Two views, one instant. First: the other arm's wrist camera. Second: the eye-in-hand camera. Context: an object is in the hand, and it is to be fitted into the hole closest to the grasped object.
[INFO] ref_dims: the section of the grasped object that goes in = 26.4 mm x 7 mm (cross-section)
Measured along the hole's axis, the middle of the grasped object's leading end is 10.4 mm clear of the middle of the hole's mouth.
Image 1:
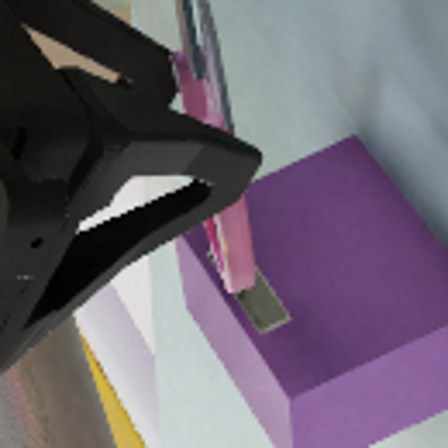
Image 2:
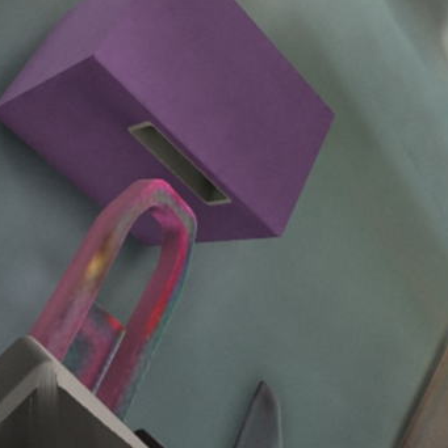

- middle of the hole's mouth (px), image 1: (248, 285)
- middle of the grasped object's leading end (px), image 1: (233, 268)
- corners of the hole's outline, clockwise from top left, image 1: (209, 255), (237, 241), (288, 316), (259, 330)
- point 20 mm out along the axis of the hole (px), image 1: (243, 238)
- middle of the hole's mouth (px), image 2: (180, 165)
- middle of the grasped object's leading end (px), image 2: (170, 197)
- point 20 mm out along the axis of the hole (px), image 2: (142, 232)
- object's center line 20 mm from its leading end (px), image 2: (132, 270)
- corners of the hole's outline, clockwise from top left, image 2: (130, 131), (151, 124), (228, 199), (205, 202)
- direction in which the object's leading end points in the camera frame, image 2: [0.45, -0.78, 0.44]
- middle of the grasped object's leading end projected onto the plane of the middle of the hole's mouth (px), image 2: (189, 162)
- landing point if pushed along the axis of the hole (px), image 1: (236, 292)
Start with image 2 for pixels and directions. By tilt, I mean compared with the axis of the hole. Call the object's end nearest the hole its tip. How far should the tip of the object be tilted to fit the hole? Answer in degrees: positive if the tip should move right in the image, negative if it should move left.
+2°
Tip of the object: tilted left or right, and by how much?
Left by 2°
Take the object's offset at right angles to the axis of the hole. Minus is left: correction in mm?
-1.5 mm
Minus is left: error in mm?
1.5 mm
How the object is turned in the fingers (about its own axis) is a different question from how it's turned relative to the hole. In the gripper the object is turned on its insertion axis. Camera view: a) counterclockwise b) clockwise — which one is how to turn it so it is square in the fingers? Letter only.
a
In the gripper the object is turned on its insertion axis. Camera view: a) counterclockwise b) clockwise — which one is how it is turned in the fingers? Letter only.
b
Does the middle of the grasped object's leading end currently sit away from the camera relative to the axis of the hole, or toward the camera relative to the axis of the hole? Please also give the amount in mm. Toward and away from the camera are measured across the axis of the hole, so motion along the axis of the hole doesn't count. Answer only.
toward, 3.4 mm
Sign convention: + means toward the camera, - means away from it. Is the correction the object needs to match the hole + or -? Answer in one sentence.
The correction is -.
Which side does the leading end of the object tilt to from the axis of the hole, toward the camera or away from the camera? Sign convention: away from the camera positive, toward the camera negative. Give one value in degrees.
1
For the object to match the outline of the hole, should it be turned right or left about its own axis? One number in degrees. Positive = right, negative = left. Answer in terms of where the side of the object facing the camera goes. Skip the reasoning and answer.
-10
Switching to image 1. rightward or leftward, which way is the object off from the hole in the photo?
leftward
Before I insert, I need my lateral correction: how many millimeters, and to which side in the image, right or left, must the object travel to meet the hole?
3.3 mm, right
